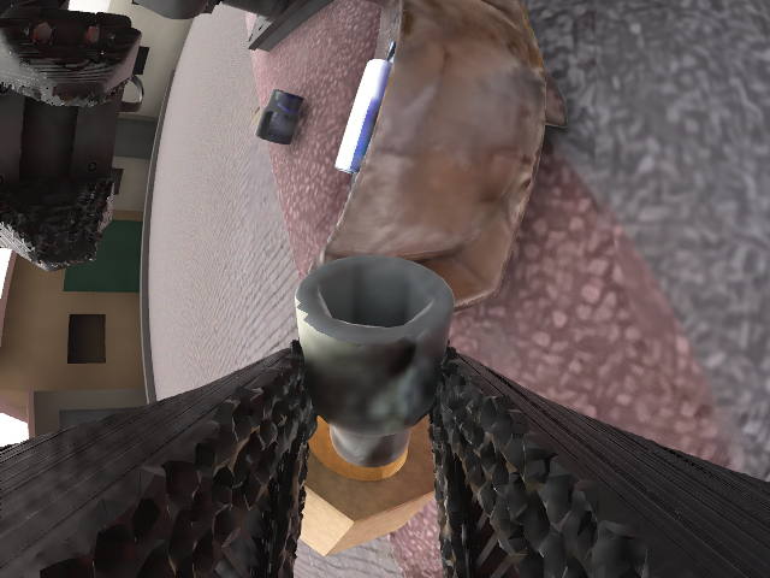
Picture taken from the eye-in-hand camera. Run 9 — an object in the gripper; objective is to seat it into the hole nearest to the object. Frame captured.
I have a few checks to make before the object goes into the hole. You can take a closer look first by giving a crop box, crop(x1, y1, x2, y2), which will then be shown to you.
crop(160, 168, 570, 578)
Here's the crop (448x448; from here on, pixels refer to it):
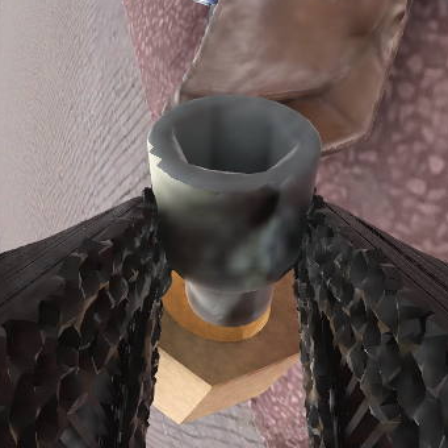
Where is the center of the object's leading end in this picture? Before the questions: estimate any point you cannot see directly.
(229, 292)
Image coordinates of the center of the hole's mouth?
(215, 290)
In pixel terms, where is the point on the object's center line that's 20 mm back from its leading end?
(231, 233)
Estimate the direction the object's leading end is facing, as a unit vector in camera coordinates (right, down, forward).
[-0.05, 0.85, 0.53]
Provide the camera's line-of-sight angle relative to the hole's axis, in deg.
42
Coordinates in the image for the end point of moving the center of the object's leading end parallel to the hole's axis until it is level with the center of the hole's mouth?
(214, 317)
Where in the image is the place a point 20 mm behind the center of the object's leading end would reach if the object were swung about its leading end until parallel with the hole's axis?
(265, 231)
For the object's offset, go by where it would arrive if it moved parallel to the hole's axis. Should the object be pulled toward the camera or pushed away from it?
pushed
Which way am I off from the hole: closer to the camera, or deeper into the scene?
Closer to the camera.
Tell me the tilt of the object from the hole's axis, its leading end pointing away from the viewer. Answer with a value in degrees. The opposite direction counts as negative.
12
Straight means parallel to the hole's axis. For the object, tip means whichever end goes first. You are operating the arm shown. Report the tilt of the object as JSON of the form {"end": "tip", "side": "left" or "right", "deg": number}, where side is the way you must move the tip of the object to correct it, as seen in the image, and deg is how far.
{"end": "tip", "side": "left", "deg": 16}
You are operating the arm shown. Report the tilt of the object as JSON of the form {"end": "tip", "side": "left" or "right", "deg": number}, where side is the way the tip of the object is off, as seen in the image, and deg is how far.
{"end": "tip", "side": "right", "deg": 16}
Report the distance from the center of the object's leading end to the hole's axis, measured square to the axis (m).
0.0090
